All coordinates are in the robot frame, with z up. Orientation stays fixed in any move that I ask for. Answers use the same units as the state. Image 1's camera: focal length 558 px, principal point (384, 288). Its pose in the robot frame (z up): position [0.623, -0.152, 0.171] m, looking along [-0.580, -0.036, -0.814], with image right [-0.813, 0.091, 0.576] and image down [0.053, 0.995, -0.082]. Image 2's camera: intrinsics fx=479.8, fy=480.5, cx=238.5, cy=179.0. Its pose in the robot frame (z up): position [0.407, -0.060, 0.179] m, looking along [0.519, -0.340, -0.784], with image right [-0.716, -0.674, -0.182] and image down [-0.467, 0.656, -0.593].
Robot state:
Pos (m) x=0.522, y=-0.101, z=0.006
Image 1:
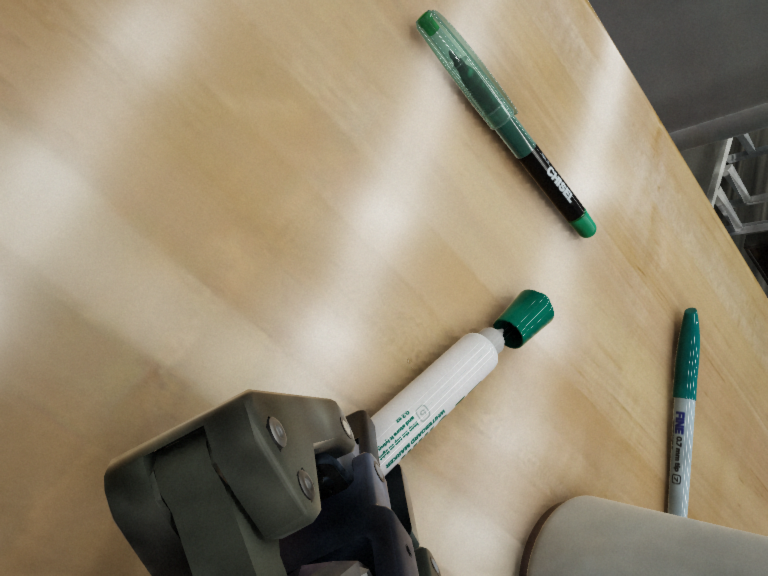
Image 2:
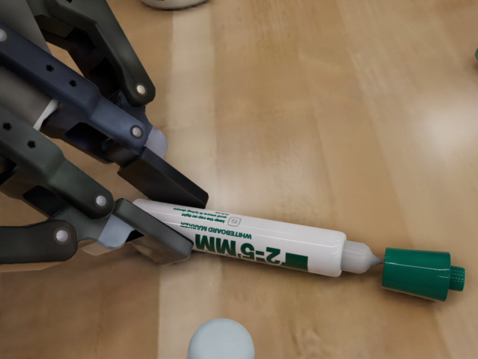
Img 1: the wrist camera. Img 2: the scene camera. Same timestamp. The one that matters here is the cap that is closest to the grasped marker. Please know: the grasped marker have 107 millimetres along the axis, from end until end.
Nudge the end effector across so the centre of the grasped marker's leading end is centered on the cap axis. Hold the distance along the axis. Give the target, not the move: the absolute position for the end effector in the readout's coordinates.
x=0.521, y=-0.099, z=0.007
